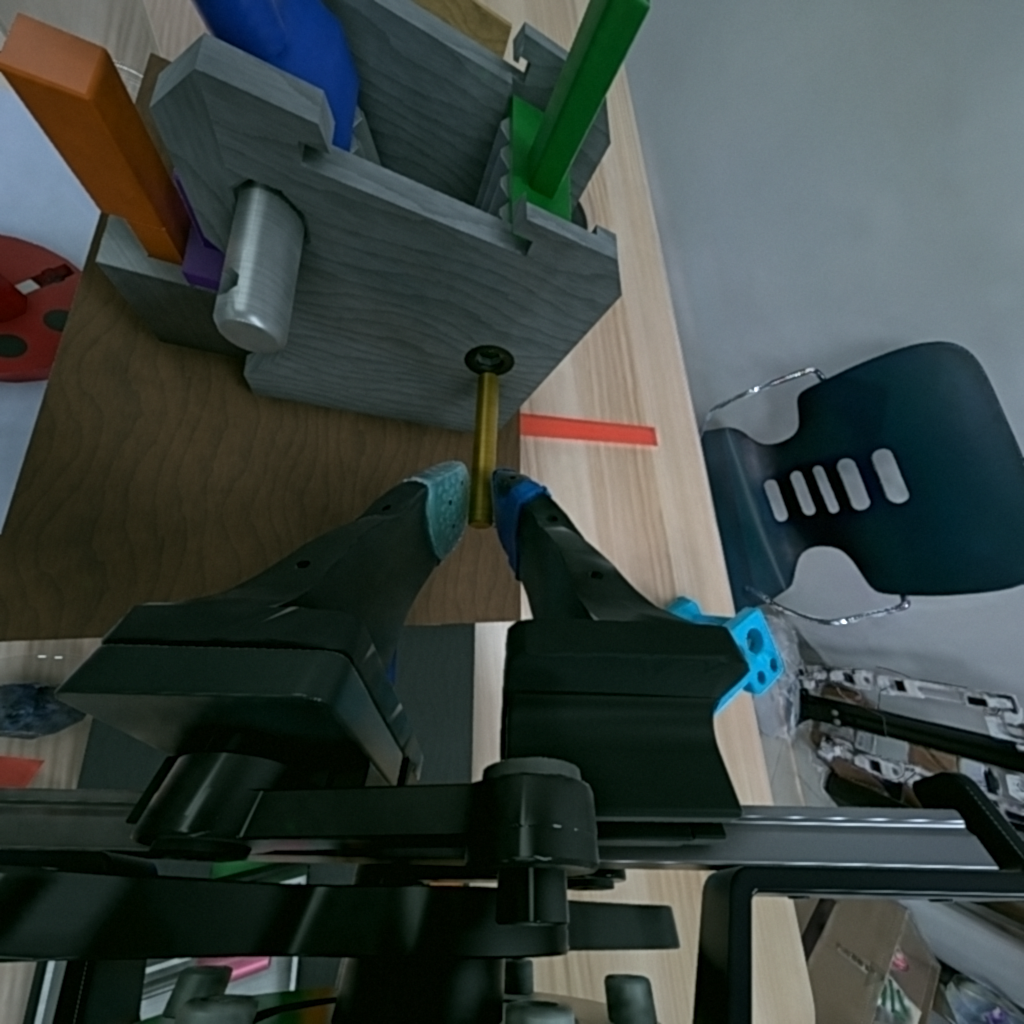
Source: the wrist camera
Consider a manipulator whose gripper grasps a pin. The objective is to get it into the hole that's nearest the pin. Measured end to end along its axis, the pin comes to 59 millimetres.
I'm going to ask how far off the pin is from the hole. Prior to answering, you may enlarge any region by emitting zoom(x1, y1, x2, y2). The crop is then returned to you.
zoom(420, 350, 550, 480)
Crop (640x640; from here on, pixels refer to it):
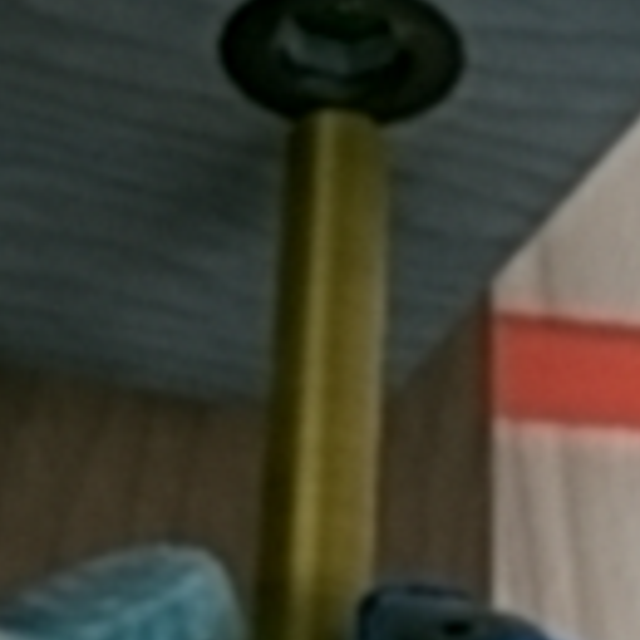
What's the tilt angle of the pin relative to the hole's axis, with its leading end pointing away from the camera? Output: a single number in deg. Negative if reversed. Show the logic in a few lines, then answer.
If it were straight, the pin would be seen about 57° from end-on
It's seen about 47° from end-on
Its rear end leans 57 - 47 = 10° towards the camera, so its leading end points away from the camera
Final answer: 10
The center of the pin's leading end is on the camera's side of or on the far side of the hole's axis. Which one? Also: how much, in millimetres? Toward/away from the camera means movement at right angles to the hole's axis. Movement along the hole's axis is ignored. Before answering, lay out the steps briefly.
Leading end at (337, 143), hole at (343, 56)
Gap along the axis ≈ 1.1 mm
Pushed straight in, it lands at (338, 131)
Its miss has a component of 75.2 px away from the camera
Scale that way ≈ 8.07 px/mm
Offset = 75.2 / 8.07 = 9.3 mm
Final answer: 9.3 mm to the far side
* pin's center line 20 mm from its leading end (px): (325, 358)
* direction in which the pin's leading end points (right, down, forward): [0.02, -0.93, 0.37]
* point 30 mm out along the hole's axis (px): (327, 442)
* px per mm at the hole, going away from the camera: 8.7
